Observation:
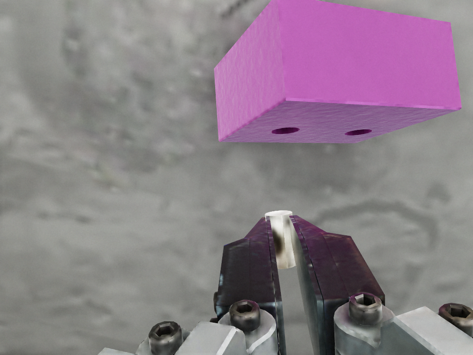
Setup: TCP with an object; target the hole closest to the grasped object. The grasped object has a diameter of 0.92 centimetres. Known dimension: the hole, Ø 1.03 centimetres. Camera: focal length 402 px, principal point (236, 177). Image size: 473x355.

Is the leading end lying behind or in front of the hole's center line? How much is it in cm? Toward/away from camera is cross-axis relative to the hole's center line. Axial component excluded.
0.7 cm in front
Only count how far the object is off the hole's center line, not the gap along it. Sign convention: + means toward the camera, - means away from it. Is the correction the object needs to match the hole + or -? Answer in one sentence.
The correction is -.
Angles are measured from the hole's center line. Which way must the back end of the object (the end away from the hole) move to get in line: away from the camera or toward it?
Toward it
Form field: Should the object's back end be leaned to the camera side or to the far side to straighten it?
The back end should be leaned 11° to the camera side.
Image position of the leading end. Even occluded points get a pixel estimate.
(278, 213)
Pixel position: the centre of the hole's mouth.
(285, 130)
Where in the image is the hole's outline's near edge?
(285, 127)
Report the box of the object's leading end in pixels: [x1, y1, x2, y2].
[264, 210, 292, 216]
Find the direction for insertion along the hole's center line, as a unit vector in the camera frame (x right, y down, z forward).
[-0.07, -0.99, 0.11]
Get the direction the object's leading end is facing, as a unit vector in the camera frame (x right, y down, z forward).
[-0.10, -0.99, -0.09]
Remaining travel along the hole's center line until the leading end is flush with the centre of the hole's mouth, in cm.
2.9 cm
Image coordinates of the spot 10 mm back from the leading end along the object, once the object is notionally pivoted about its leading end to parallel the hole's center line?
(280, 243)
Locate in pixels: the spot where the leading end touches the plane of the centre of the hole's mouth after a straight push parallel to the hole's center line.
(271, 128)
